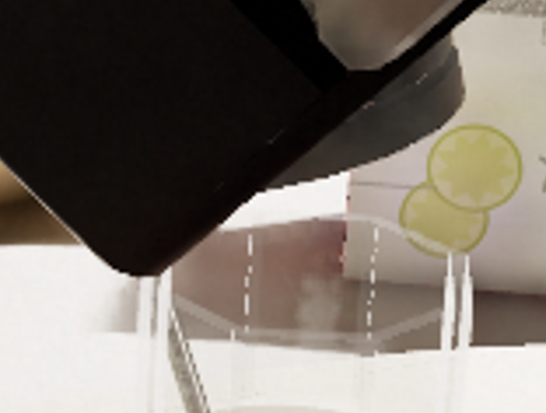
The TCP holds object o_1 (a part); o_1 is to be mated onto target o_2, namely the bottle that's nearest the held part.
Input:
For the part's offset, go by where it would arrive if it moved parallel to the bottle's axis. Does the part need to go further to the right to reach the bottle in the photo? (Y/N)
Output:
Y

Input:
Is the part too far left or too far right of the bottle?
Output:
left

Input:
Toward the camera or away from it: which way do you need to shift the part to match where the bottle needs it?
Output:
Toward

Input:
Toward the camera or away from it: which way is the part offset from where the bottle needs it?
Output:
Away

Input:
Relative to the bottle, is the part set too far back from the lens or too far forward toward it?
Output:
Too far back from the lens, 11.9 mm.

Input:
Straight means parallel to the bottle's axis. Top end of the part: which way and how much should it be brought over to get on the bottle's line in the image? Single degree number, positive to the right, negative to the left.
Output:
15°
